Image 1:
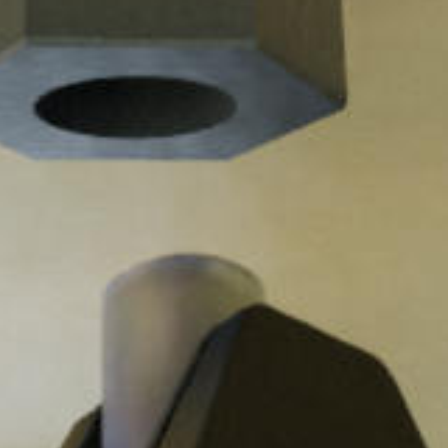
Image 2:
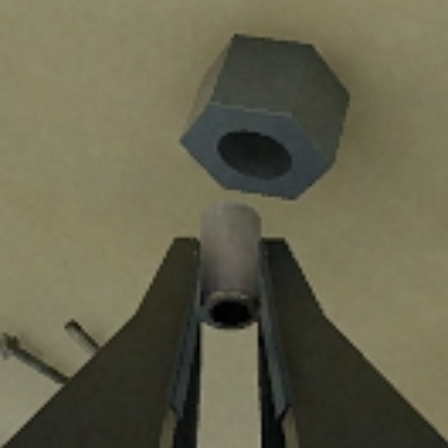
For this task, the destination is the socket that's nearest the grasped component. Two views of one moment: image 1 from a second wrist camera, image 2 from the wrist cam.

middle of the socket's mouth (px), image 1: x=135, y=108
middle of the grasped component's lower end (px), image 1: x=182, y=291
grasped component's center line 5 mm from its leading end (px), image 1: x=185, y=354
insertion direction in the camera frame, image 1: [-0.01, -0.88, 0.47]
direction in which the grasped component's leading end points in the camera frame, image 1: [-0.04, -0.70, 0.71]
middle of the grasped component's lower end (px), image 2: x=230, y=220
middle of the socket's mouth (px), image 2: x=254, y=155
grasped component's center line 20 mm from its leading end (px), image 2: x=229, y=302
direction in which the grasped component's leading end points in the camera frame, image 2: [0.00, -0.69, 0.72]
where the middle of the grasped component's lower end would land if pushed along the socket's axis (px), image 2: x=246, y=169
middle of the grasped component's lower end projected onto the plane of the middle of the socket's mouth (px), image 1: x=180, y=127
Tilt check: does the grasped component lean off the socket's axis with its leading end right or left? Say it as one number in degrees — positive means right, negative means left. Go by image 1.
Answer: -1
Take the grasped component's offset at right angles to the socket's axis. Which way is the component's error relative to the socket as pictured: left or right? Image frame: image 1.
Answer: Right
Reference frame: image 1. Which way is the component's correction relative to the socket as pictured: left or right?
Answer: Left
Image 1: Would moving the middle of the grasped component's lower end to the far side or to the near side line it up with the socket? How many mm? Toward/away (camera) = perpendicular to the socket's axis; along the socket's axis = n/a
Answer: near side, 4.6 mm
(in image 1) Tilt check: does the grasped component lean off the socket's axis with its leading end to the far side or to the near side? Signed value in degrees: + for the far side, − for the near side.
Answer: +17
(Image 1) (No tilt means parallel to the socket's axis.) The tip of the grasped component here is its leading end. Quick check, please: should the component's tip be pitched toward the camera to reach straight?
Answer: Yes
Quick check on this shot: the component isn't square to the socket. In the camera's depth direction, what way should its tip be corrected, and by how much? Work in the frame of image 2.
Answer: Toward the camera, 12°
